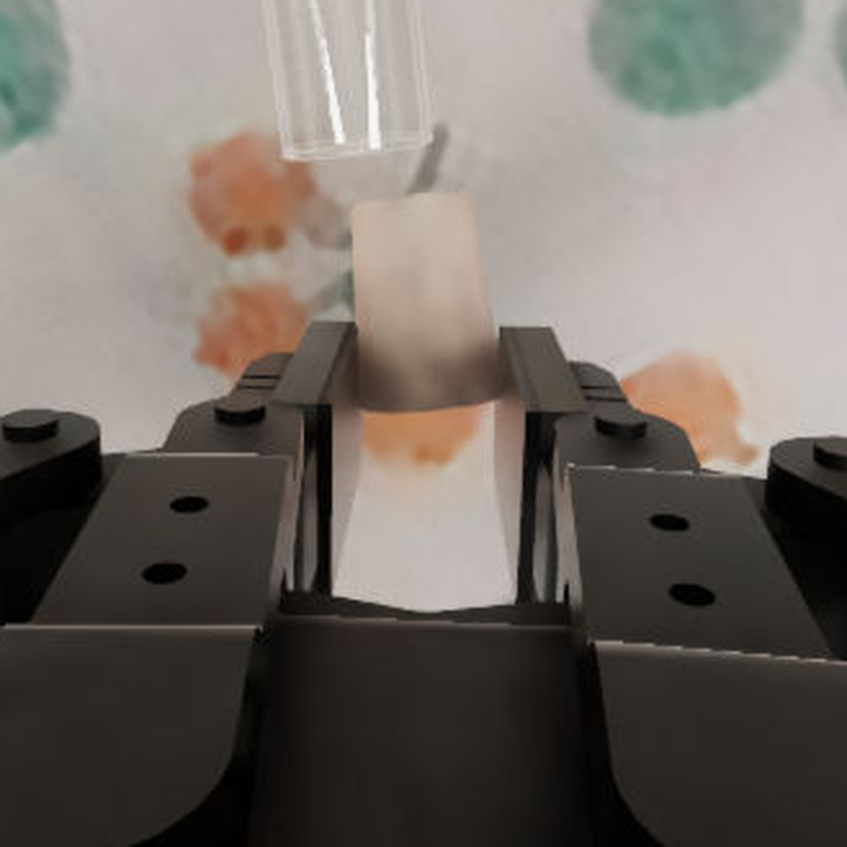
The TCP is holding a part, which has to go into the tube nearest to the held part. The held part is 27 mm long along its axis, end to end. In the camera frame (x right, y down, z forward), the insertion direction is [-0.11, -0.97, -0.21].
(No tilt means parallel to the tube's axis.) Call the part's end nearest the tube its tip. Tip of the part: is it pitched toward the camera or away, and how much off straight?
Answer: Away, 12°
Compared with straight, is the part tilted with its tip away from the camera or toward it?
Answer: It's tilted with its tip away from the camera.
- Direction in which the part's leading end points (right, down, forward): [-0.10, -1.00, -0.01]
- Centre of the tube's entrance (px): [358, 149]
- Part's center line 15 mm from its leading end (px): [422, 312]
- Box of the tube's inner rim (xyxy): [293, 141, 423, 159]
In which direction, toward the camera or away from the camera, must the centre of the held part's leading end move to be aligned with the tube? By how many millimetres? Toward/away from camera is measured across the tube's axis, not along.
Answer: Hard to tell from this view: probably between 12 mm toward and 7 mm away. I'd look again from closer, or from another side.
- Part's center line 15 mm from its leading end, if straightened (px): [423, 309]
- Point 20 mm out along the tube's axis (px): [375, 298]
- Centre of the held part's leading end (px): [411, 199]
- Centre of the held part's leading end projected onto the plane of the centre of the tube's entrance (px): [405, 144]
